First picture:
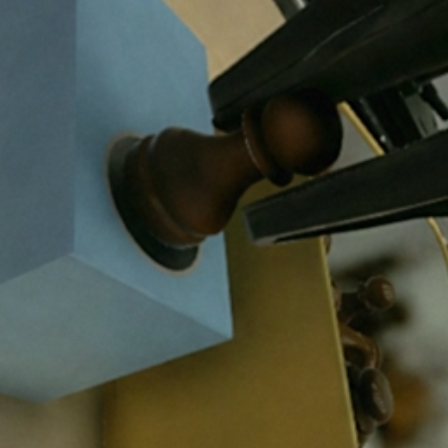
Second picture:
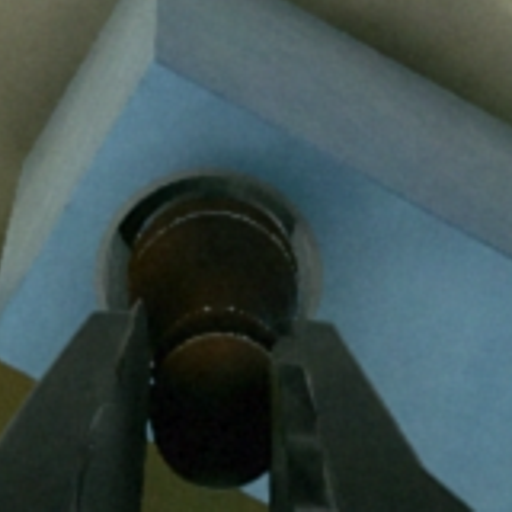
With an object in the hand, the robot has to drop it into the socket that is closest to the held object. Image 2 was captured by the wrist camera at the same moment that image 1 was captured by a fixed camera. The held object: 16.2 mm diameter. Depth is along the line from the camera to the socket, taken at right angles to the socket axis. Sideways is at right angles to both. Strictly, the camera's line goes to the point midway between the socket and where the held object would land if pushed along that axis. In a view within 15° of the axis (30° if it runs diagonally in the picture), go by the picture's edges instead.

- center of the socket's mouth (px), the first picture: (157, 203)
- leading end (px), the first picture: (157, 198)
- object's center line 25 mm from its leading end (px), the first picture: (313, 125)
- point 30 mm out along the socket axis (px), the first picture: (343, 120)
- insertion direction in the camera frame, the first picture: [-0.88, 0.30, 0.37]
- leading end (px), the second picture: (211, 262)
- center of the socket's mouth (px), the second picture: (208, 277)
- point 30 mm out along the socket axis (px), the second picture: (214, 475)
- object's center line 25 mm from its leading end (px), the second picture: (220, 420)
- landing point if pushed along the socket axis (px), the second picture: (211, 253)
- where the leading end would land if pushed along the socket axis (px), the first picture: (147, 202)
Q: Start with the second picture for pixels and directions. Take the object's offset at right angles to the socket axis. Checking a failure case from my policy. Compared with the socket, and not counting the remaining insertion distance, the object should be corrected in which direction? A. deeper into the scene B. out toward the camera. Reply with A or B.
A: A
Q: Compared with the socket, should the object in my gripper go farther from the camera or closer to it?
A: It should go farther from the camera.
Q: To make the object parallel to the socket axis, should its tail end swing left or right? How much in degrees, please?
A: left, 1°
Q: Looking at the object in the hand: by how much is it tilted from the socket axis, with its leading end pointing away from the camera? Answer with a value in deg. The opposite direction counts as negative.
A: 0
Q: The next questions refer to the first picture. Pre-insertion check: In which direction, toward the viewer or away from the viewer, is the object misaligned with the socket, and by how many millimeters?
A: Toward the viewer, 2 mm
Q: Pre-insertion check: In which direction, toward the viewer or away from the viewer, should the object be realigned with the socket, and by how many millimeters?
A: Away from the viewer, 2 mm
